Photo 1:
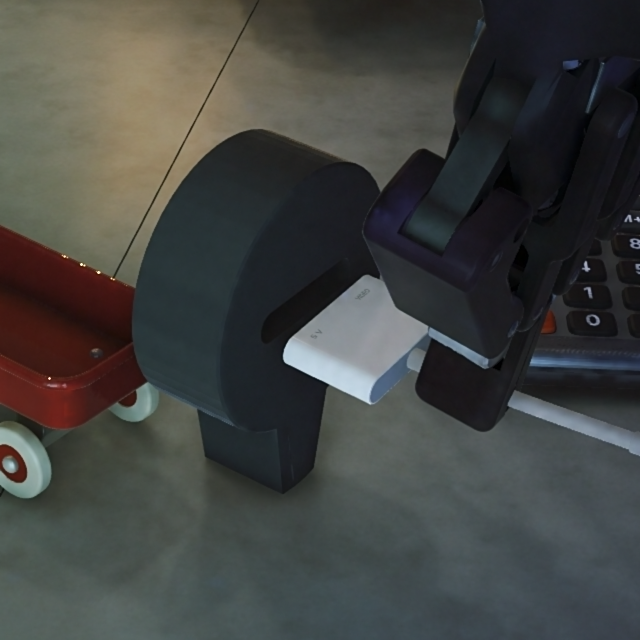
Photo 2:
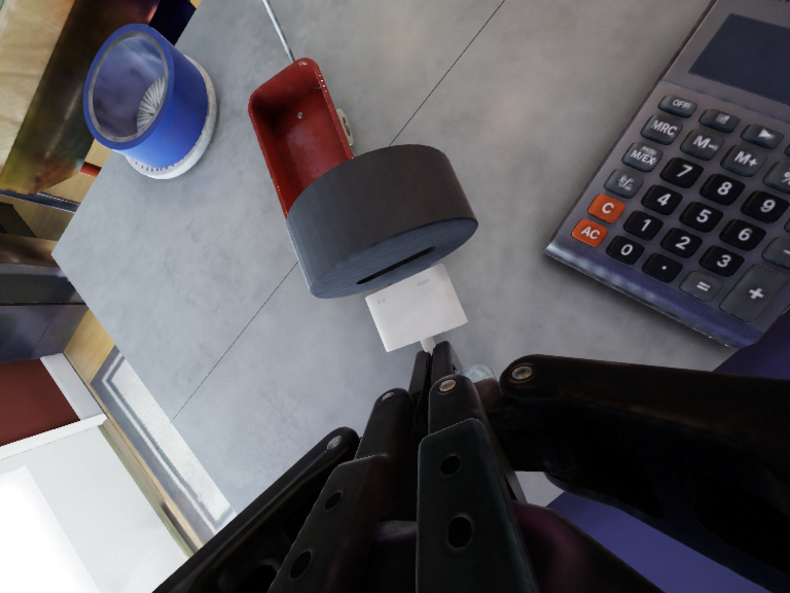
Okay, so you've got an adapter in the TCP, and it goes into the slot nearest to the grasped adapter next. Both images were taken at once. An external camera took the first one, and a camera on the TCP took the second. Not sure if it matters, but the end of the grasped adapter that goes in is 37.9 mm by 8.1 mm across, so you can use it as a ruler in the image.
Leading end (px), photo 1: (327, 317)
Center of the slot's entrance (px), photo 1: (306, 300)
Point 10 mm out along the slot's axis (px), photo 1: (338, 313)
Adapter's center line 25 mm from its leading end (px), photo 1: (409, 356)
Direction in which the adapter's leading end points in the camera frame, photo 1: [-0.81, -0.38, 0.45]
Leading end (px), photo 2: (402, 281)
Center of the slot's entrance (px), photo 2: (395, 266)
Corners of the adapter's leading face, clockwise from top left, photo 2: (362, 298), (440, 262), (443, 263), (370, 297)
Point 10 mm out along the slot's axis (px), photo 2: (404, 287)
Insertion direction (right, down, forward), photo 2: [-0.38, -0.92, 0.11]
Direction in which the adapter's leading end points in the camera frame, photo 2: [-0.38, -0.92, 0.08]
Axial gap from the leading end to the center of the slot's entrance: 6.9 mm
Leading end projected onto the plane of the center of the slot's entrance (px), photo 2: (396, 267)
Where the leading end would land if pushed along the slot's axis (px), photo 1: (305, 308)
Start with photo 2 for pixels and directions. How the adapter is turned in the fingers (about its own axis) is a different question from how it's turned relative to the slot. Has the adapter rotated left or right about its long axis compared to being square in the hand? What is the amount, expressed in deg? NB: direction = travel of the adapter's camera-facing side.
3 deg left
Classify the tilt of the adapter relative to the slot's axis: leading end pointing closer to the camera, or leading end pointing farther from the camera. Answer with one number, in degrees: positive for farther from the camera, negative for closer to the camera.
-2
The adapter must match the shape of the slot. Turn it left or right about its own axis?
Right
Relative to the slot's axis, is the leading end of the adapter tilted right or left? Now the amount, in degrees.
0 deg
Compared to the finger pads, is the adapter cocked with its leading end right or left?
Right
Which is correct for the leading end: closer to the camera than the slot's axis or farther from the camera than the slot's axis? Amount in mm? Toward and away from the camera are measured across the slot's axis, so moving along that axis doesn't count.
2.4 mm farther
